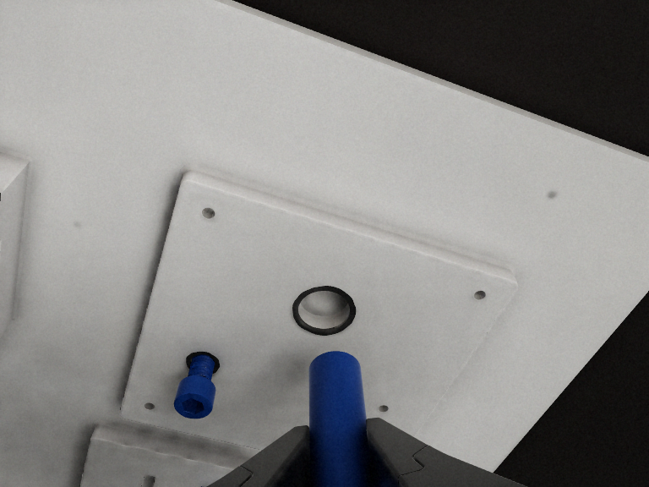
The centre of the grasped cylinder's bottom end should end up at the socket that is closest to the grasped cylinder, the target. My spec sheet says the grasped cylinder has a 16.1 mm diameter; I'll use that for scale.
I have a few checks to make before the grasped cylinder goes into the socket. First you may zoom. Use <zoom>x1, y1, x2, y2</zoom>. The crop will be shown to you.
<zoom>210, 137, 560, 487</zoom>
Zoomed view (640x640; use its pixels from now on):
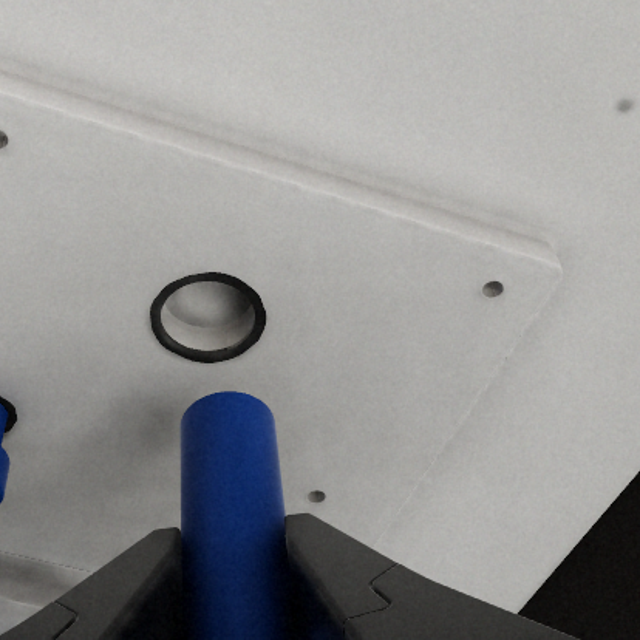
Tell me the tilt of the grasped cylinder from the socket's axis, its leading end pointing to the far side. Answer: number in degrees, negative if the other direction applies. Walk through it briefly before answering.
If it were straight, the grasped cylinder would be seen about 46° from end-on
It's seen about 44° from end-on
Its tail end leans 46 - 44 = 2° to the near side, so its leading end points to the far side
Answer: 2
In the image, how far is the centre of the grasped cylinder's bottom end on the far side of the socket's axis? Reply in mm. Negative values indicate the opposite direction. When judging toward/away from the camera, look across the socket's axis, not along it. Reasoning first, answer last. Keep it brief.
Leading end at (227, 425), socket at (207, 318)
Gap along the axis ≈ 19.9 mm
Pushed straight in, it lands at (225, 345)
Its miss has a component of 27.8 px to the far side
Scale that way ≈ 4.14 px/mm
Offset = 27.8 / 4.14 = 6.7 mm
Answer: 6.7
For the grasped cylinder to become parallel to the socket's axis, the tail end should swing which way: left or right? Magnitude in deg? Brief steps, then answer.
Leading end at (227, 425)
30 mm back along its center line: (236, 569)
If it were straight, that would be at (230, 575)
The difference has a component of 5.8 px right
At about 6.81 px/mm, that's 5.8 / 6.81 = 0.9 mm
Its tail end leans asin(0.9 / 30) = 2° that way, so its leading end points left
Answer: 2° left
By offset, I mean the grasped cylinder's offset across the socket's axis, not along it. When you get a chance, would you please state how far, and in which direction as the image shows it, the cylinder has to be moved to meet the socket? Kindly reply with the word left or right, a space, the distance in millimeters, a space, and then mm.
left 3.3 mm
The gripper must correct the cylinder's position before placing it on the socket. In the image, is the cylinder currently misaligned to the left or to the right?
To the right
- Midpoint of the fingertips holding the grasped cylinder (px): (245, 540)
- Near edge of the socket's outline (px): (207, 281)
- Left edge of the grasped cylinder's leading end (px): (179, 426)
